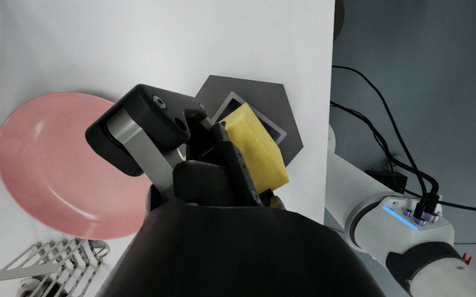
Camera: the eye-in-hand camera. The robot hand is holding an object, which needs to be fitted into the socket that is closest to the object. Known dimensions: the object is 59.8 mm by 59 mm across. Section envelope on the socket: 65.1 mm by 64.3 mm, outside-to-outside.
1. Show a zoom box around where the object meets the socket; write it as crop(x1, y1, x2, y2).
crop(170, 50, 330, 210)
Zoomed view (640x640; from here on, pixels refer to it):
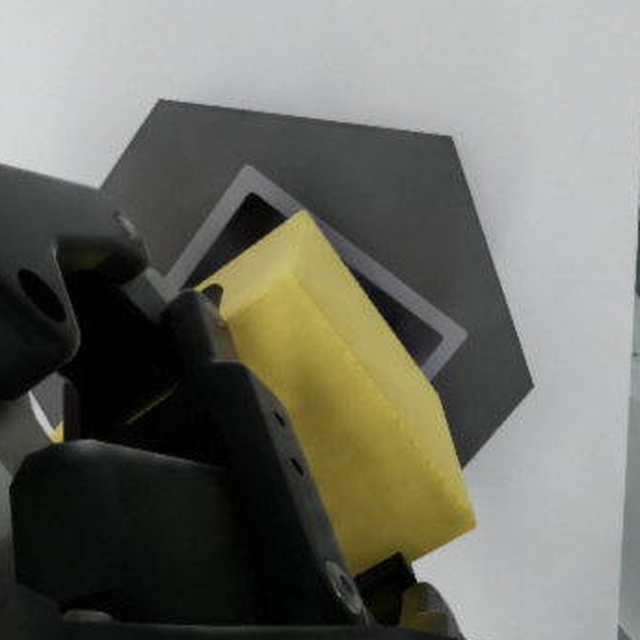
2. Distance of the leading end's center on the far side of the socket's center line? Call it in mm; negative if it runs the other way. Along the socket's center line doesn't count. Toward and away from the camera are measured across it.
-0.7
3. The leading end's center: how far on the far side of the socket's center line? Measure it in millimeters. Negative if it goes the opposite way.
-0.7
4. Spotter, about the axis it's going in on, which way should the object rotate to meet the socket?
Counterclockwise
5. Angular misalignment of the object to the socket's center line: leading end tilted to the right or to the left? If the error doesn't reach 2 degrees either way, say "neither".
right
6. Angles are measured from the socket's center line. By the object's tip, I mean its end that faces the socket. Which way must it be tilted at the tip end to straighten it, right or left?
left
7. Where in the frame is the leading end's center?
[279, 369]
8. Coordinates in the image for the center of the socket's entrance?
[277, 363]
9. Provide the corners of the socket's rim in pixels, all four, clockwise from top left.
[251, 189], [445, 337], [300, 513], [107, 389]
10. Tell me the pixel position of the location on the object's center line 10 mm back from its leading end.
[276, 384]
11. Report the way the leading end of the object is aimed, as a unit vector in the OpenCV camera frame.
[0.07, -0.39, 0.92]
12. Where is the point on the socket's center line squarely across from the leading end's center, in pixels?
[280, 372]
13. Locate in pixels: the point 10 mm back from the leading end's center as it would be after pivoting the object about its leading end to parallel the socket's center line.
[282, 381]
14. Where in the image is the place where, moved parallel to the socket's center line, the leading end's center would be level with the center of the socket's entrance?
[276, 361]
